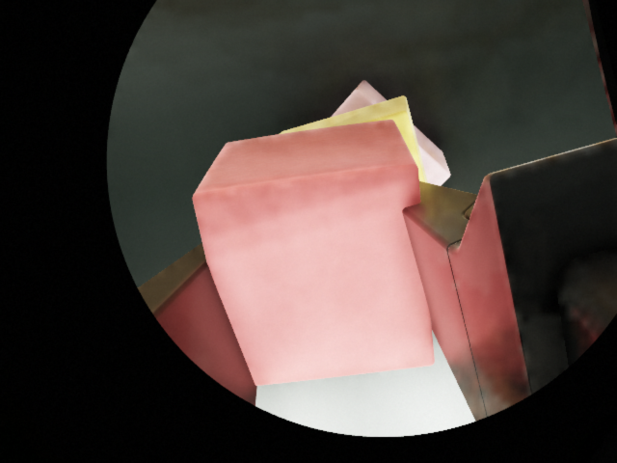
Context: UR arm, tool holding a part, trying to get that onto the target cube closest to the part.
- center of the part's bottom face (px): x=320, y=211
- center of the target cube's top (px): x=348, y=208
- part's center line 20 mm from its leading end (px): x=319, y=249
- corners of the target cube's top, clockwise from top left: x=250, y=154, x=406, y=108, x=446, y=262, x=297, y=296
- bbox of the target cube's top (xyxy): [250, 108, 446, 296]
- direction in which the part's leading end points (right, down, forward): [0.02, -0.38, 0.93]
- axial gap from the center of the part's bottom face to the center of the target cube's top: 0.0039 m
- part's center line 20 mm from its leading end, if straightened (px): x=306, y=240
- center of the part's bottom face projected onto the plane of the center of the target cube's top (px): x=322, y=206
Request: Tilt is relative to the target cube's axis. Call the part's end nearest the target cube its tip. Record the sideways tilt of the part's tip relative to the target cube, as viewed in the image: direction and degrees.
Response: Left, 8°
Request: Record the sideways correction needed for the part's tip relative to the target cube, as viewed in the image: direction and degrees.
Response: Right, 8°
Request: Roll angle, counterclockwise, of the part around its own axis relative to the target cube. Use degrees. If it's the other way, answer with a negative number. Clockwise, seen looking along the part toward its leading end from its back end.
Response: -9
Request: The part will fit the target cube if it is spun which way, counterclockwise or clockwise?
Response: counterclockwise
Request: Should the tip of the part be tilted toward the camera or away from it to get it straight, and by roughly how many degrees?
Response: Away from the camera, 2°
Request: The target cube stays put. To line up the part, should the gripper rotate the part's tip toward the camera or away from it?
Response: Rotate the tip 2° away from the camera.
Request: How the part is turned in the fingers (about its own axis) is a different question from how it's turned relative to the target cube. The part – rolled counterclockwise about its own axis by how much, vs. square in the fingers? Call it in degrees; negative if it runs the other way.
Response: -9
